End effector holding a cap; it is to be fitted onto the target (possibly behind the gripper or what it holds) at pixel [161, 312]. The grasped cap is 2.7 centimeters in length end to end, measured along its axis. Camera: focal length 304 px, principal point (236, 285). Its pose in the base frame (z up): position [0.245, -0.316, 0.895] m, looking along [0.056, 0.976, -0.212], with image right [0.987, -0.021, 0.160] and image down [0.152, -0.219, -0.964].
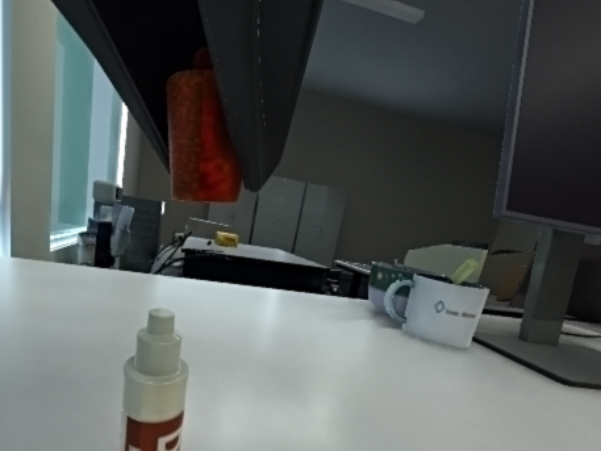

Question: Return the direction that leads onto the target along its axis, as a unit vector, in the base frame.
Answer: [0.00, 0.00, -1.00]
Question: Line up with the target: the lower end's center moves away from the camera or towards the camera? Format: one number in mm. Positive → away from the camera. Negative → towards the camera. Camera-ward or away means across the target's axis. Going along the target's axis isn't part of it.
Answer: +7
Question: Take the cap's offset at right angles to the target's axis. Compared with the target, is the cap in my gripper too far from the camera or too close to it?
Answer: It's too close to the camera.
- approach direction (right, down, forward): [-0.16, 0.96, 0.21]
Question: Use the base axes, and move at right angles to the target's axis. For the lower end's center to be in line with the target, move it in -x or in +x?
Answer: -x
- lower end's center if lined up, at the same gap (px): (175, 196)
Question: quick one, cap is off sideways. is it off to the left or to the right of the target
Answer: to the right
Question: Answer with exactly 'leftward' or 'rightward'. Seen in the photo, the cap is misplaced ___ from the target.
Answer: rightward
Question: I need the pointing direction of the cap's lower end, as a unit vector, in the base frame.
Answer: [0.12, 0.09, -0.99]
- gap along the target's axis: 29 mm
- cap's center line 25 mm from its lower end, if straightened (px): (222, 74)
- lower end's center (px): (205, 200)
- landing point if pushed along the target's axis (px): (188, 324)
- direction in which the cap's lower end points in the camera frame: [-0.04, 0.95, 0.30]
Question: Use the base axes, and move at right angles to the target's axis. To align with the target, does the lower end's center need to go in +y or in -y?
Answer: +y
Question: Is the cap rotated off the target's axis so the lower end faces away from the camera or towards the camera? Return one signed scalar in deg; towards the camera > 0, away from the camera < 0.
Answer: -4
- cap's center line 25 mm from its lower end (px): (207, 67)
